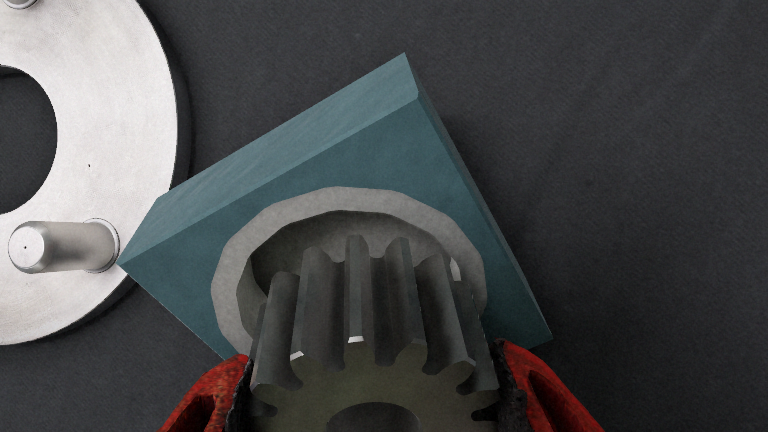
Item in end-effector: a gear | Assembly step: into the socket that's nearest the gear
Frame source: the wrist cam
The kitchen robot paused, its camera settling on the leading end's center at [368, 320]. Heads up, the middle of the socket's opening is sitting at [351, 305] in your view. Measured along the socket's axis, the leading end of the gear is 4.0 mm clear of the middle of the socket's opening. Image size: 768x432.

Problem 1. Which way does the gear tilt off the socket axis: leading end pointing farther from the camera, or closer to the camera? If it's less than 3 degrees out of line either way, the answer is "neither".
neither

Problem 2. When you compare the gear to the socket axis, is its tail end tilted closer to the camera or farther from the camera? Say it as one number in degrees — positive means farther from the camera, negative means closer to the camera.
0

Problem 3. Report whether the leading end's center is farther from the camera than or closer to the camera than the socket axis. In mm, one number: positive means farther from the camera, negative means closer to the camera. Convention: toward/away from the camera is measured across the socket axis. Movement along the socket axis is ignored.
0

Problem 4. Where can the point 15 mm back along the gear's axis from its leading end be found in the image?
[370, 381]

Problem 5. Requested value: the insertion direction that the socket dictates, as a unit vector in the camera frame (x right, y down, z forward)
[-0.06, -0.54, 0.84]

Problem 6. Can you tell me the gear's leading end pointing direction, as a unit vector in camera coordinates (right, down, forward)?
[-0.06, -0.54, 0.84]

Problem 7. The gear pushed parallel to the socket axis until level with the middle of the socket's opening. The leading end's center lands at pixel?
[367, 306]
